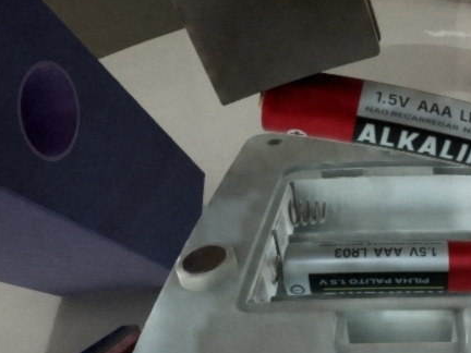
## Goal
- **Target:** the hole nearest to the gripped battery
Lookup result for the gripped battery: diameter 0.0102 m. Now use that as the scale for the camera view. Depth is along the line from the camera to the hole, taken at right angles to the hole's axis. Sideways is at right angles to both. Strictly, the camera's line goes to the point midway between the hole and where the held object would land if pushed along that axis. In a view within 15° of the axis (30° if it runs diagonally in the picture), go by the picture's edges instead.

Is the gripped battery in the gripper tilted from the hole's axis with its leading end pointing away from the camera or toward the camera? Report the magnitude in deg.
Toward, 4°

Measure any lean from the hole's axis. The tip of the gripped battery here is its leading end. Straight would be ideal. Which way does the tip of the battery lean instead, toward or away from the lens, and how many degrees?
Toward the lens, 4°

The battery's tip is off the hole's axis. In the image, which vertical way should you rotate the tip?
Down

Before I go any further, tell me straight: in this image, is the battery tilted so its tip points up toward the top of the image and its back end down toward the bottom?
Yes

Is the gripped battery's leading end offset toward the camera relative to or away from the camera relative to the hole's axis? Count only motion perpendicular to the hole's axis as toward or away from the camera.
Away

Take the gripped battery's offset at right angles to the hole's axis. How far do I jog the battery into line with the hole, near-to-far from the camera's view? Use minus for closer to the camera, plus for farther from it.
-6.7 mm

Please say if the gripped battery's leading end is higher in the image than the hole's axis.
No

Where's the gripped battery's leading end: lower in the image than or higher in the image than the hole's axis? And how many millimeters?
Lower, 5.0 mm

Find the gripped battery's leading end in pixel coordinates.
x=261, y=98

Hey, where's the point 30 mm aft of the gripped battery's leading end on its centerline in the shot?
x=457, y=132

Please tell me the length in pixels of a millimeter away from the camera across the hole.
3.7

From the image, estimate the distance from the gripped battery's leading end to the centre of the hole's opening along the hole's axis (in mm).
32.9 mm

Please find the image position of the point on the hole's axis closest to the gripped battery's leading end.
x=246, y=66

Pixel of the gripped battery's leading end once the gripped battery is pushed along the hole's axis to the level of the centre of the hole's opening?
x=78, y=132

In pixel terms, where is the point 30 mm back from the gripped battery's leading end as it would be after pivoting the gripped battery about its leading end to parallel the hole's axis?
x=465, y=89
